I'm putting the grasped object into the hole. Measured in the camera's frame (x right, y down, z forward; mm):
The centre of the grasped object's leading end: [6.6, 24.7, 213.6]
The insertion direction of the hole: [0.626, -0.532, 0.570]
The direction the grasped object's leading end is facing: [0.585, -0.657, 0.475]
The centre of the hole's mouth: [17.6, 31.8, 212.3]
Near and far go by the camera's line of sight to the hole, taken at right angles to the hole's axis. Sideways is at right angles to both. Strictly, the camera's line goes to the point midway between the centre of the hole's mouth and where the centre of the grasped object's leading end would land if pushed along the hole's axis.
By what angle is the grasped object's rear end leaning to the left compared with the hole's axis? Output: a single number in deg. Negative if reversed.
-5.9
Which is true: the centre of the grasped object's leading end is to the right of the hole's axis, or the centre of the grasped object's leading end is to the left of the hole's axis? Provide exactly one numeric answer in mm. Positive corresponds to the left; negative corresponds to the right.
13
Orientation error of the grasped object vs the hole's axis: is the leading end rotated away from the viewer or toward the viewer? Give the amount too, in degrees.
toward, 7.3 degrees
